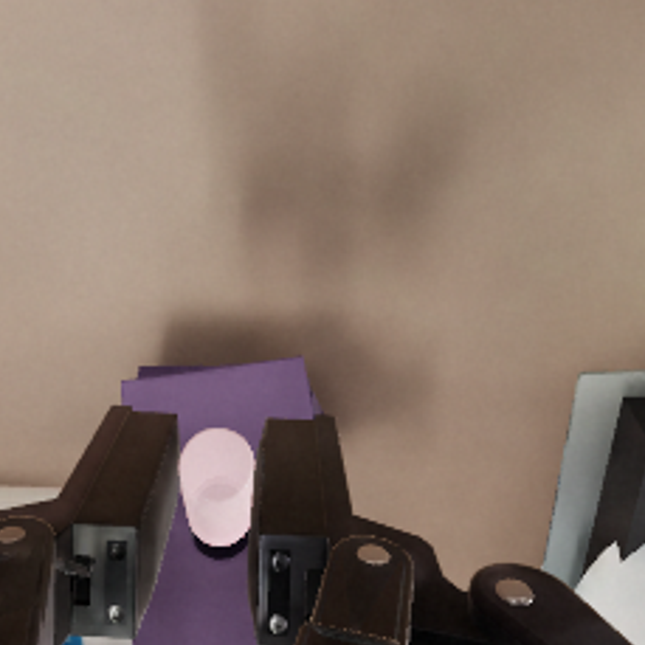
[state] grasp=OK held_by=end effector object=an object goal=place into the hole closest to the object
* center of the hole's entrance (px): x=221, y=524
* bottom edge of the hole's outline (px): x=220, y=559
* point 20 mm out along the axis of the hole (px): x=219, y=500
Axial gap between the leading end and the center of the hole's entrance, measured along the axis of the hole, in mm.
Hard to tell at this size: roughly 5 to 28 mm. A closer look would settle it.
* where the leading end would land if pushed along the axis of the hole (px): x=221, y=535
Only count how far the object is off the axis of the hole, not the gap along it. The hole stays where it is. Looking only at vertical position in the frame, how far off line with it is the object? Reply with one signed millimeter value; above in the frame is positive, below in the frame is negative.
-2.5 mm
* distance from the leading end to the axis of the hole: 2.5 mm
